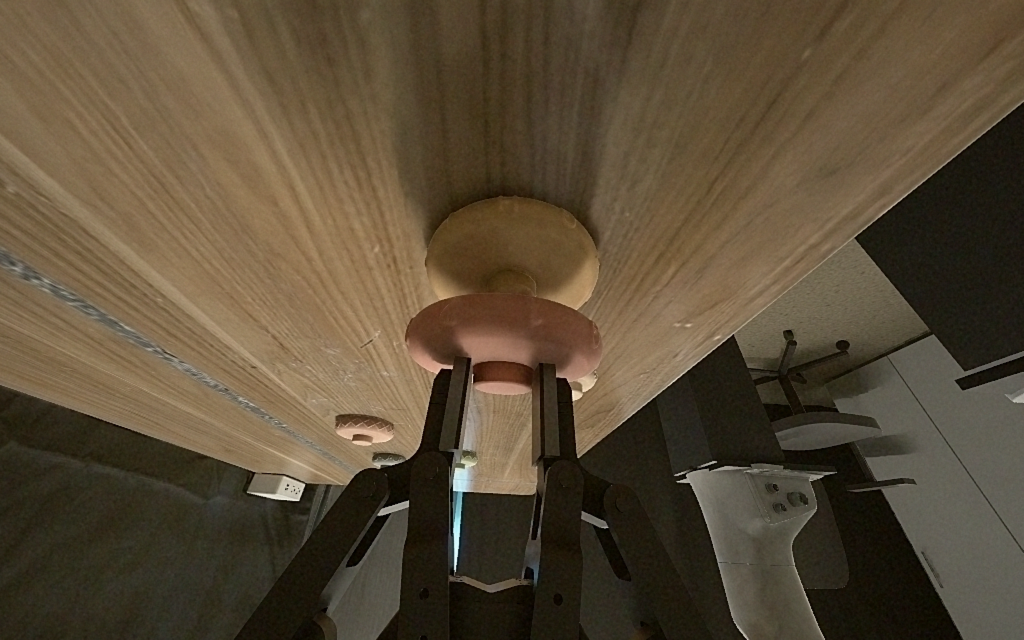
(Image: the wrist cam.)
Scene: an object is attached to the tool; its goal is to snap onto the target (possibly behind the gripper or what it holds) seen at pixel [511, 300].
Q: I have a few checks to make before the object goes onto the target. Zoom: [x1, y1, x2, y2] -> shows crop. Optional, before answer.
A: [390, 150, 690, 450]
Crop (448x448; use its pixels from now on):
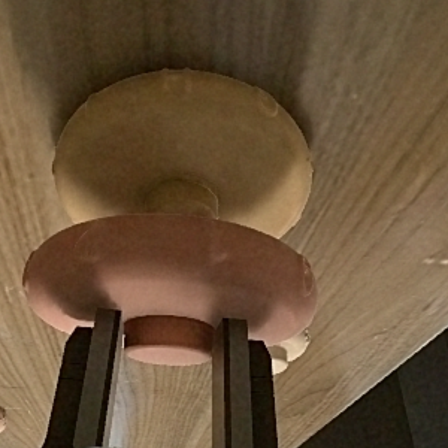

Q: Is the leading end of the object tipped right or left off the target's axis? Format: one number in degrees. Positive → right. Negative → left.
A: 1

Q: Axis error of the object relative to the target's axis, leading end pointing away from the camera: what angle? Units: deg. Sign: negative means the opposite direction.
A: -11

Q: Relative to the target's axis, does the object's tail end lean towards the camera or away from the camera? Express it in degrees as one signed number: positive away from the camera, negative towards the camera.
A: 11

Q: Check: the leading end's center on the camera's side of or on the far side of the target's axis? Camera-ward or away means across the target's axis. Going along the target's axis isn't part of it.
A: camera's side

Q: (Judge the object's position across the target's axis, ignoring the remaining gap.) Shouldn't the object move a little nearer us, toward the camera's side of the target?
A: No
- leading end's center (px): (173, 272)
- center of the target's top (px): (180, 224)
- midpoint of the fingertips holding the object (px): (168, 346)
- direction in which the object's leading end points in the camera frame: [0.05, -0.91, 0.41]
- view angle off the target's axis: 52°
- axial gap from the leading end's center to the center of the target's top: 25.1 mm
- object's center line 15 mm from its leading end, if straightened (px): (170, 315)
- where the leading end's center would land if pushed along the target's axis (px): (176, 210)
